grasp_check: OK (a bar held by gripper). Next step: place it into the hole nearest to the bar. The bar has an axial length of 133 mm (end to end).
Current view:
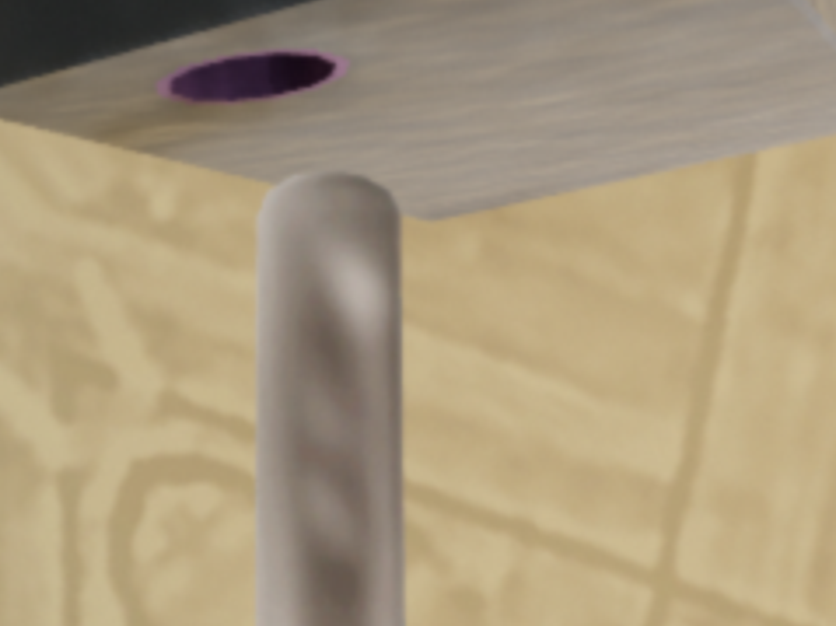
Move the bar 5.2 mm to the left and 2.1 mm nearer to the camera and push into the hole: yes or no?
No. Tilt the bar's back end 7° to the right and 7° nearer to the camera, pivoting on its leading end. Then make that move, and slide it straight in.
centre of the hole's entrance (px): [252, 78]
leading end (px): [327, 170]
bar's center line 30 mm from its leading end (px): [332, 541]
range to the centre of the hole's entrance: 14.0 cm
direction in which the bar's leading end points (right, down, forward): [-0.02, -0.98, 0.19]
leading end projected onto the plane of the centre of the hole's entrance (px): [314, 76]
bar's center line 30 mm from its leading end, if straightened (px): [377, 541]
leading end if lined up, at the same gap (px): [264, 174]
